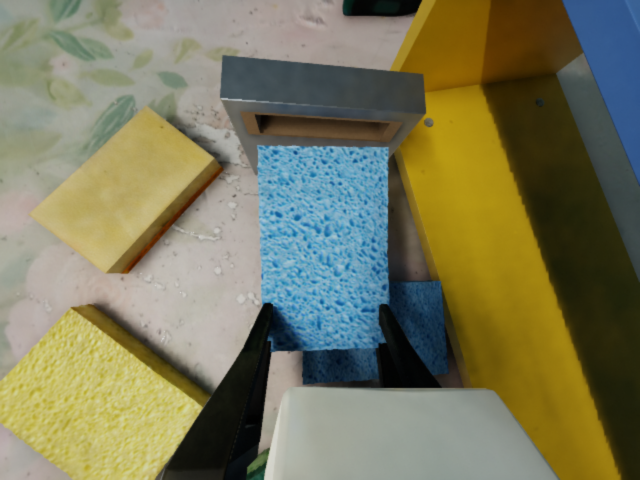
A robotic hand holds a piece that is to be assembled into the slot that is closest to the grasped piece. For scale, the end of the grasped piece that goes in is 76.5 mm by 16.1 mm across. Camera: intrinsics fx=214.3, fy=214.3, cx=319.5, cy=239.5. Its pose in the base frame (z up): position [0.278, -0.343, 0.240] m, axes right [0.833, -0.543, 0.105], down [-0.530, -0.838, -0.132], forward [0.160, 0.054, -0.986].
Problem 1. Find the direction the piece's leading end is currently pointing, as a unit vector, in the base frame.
[0.51, 0.85, 0.15]

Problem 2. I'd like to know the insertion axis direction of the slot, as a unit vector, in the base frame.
[0.54, 0.84, 0.00]

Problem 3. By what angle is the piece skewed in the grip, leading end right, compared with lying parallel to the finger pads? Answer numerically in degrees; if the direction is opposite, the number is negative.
-3

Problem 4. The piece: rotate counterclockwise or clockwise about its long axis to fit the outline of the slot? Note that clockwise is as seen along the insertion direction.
Clockwise

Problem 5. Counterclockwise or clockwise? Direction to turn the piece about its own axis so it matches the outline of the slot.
Clockwise

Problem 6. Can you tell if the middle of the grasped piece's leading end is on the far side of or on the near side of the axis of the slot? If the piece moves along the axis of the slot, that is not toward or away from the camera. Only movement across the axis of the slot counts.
Far side

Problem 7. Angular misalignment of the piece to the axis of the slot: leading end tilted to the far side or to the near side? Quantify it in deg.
Near side, 9°

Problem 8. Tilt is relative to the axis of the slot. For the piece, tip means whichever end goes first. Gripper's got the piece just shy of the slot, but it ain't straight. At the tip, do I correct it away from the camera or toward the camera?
Away

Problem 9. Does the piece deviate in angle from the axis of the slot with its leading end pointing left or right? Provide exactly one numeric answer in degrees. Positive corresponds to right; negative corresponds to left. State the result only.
0
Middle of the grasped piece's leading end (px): (322, 150)
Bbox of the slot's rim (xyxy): [254, 113, 390, 140]
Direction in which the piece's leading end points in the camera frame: [-0.02, -1.00, -0.02]
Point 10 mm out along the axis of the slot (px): (323, 143)
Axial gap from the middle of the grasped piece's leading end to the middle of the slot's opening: 12.0 mm
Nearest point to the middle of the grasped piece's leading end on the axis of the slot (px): (323, 146)
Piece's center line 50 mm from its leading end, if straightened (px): (323, 230)
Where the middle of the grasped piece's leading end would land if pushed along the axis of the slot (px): (322, 132)
